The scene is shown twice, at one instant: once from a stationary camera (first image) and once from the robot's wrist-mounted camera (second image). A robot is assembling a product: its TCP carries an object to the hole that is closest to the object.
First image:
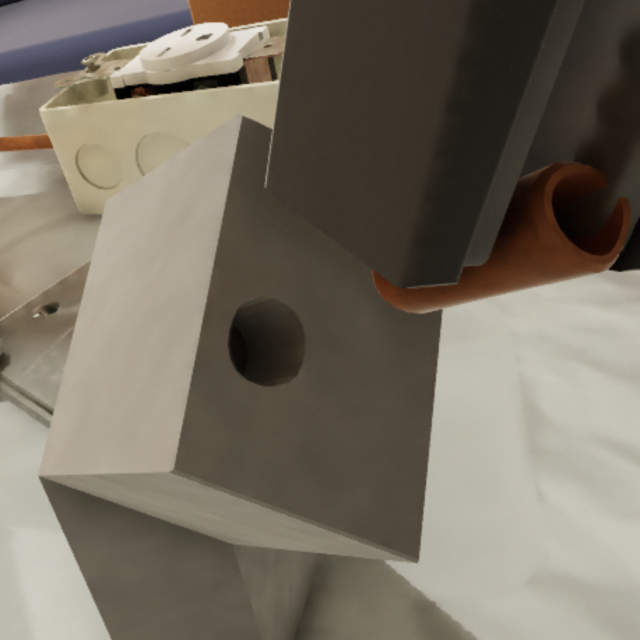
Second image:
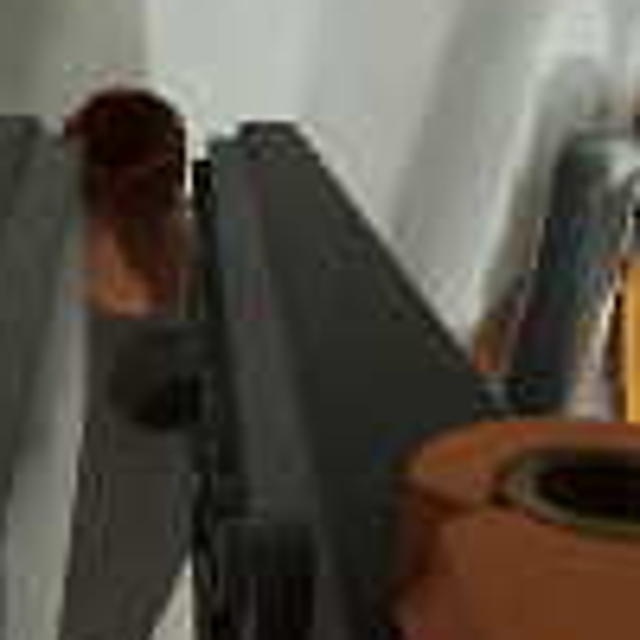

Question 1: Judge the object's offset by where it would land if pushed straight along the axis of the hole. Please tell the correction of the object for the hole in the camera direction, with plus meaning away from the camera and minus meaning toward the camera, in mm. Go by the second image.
+3.5 mm
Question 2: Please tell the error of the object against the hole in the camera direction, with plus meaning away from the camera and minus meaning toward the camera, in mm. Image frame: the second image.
-3.5 mm
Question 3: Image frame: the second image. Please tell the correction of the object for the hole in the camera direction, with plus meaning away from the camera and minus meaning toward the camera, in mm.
+3.5 mm
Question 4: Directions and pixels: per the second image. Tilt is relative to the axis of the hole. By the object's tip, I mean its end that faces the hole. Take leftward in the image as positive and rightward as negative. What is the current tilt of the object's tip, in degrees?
7°
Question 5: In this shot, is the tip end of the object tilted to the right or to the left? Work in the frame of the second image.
It's tilted to the left.
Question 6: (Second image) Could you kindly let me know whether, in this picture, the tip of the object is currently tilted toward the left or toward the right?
The tip is tilted toward the left.
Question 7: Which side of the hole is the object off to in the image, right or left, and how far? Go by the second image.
Right, 0.9 mm
